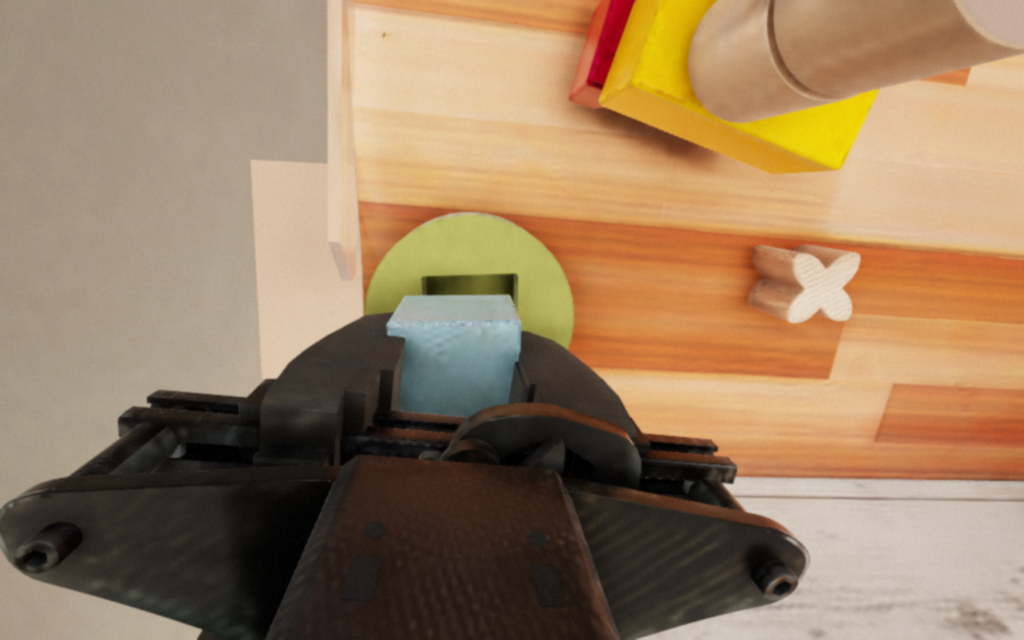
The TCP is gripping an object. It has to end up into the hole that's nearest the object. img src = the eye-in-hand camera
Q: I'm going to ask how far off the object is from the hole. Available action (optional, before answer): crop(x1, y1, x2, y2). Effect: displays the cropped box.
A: crop(340, 230, 560, 450)
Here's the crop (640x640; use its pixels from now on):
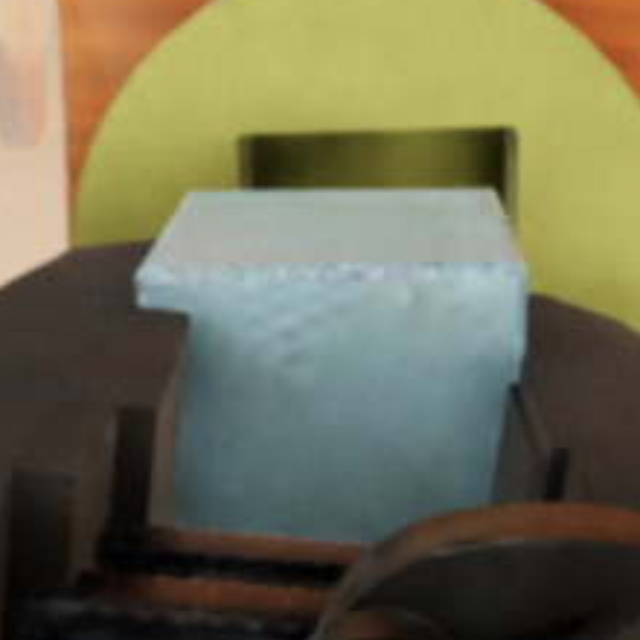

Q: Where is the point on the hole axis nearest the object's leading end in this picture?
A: (383, 347)

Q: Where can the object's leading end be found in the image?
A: (344, 338)

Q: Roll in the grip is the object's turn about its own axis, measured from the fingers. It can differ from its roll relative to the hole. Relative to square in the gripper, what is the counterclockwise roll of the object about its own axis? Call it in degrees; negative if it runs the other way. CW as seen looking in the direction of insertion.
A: 7

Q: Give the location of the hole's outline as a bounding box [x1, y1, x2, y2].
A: [235, 126, 517, 406]

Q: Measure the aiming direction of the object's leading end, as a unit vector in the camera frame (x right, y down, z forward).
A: [-0.10, -0.27, 0.96]

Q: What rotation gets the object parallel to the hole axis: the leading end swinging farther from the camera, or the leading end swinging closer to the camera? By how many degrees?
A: 0°

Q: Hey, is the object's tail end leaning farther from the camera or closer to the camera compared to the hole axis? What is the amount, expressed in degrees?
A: 0°

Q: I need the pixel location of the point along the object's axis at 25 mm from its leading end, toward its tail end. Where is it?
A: (339, 441)

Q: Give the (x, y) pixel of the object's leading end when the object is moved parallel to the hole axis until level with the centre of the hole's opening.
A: (349, 261)

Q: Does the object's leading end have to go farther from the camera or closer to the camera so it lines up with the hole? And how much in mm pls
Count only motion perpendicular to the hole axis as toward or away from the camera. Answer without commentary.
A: farther, 0.8 mm

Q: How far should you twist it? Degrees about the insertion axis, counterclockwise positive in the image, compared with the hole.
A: +2

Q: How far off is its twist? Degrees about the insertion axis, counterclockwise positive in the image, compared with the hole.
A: -2

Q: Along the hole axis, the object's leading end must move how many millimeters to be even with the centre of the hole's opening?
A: 27.4 mm

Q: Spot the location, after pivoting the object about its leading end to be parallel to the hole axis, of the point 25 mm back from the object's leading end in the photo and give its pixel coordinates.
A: (337, 441)

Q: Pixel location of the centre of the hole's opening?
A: (382, 269)
